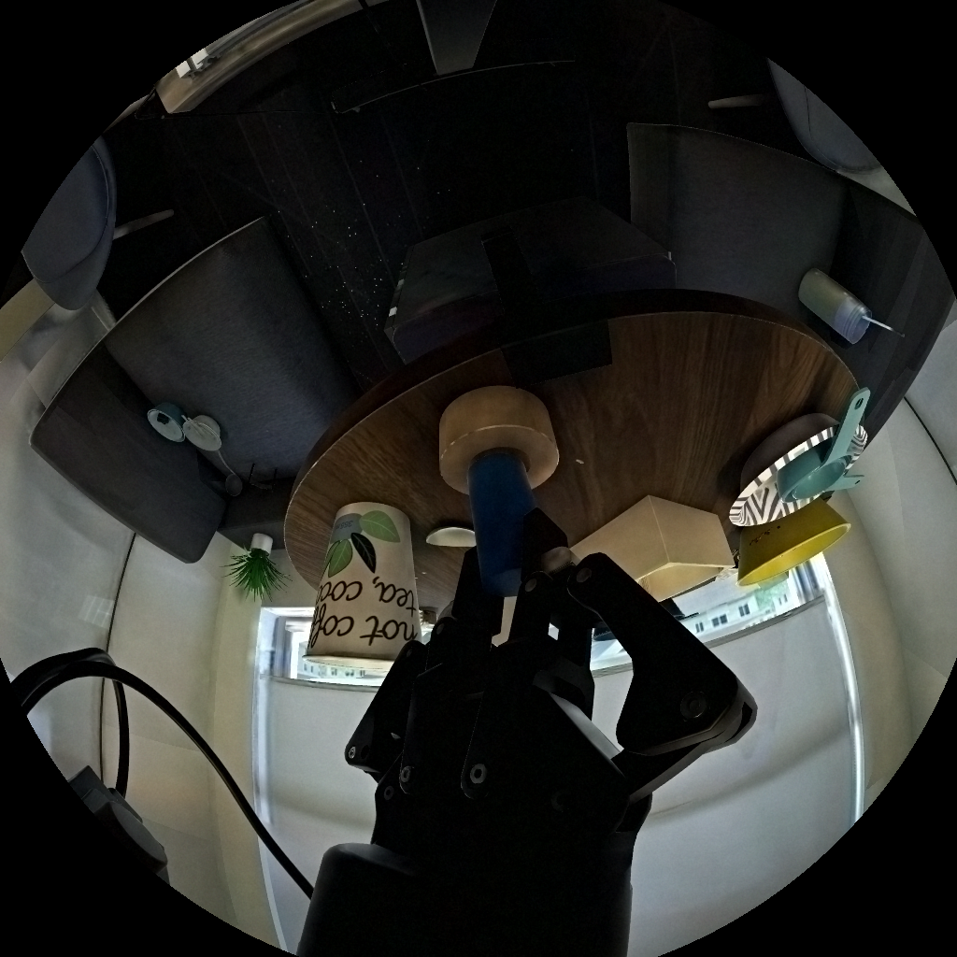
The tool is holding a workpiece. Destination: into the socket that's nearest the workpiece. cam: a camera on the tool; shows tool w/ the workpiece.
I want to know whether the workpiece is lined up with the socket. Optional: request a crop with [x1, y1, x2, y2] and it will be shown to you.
[390, 400, 620, 630]
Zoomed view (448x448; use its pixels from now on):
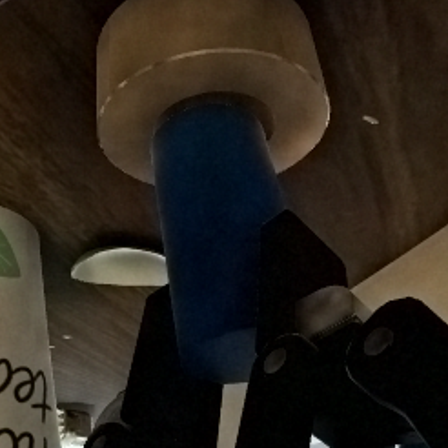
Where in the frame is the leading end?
(207, 143)
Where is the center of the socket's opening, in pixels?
(214, 130)
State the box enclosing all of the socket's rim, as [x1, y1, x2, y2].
[153, 91, 275, 164]
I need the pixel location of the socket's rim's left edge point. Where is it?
(153, 138)
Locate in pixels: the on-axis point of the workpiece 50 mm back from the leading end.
(243, 317)
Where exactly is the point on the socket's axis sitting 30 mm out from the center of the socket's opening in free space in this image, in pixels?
(226, 233)
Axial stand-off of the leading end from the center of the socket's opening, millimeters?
3.8 mm
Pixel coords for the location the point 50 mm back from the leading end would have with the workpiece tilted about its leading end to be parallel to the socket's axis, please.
(227, 329)
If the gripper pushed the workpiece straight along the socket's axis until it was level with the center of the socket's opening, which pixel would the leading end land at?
(206, 131)
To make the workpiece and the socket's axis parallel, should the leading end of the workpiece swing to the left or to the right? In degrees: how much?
right, 4°
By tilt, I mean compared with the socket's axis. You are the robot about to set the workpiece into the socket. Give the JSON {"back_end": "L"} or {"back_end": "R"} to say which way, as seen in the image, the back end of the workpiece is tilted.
{"back_end": "R"}
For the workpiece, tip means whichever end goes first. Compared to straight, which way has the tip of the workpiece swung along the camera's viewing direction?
Away from the camera
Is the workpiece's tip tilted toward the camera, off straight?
No.
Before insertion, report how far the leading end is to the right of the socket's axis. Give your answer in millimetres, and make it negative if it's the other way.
-2.2
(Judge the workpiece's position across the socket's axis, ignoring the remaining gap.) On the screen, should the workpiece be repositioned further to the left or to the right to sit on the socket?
It should be repositioned further to the right.
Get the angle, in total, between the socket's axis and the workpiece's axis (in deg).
7°
